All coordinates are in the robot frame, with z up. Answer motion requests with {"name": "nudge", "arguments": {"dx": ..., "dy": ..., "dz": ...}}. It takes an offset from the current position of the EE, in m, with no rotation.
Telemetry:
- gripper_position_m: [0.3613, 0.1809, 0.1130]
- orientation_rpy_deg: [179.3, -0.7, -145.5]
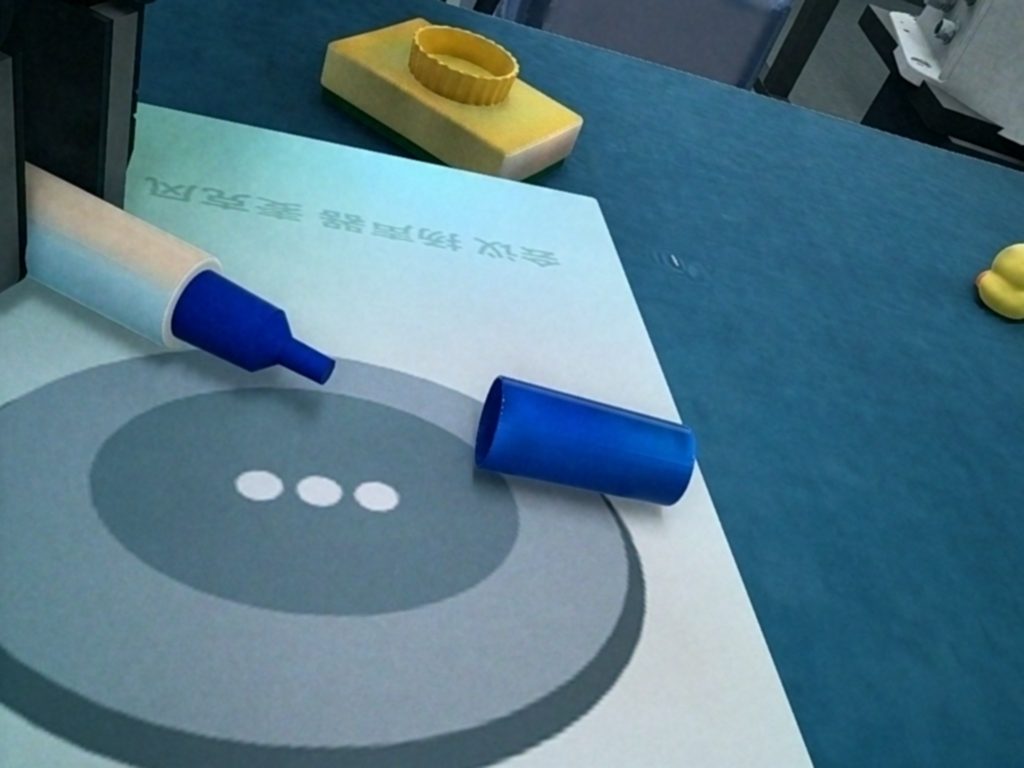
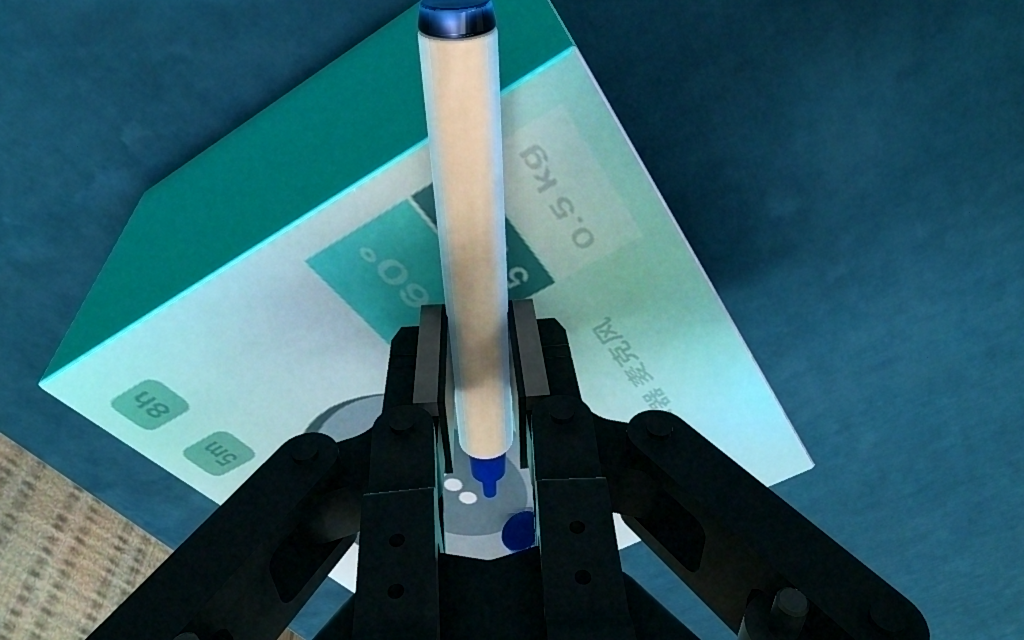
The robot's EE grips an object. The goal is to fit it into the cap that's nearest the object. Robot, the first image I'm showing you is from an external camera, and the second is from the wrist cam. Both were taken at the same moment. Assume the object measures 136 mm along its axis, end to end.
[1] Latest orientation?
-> [179.3, -0.7, -145.5]
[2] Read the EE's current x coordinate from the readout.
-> 0.3613
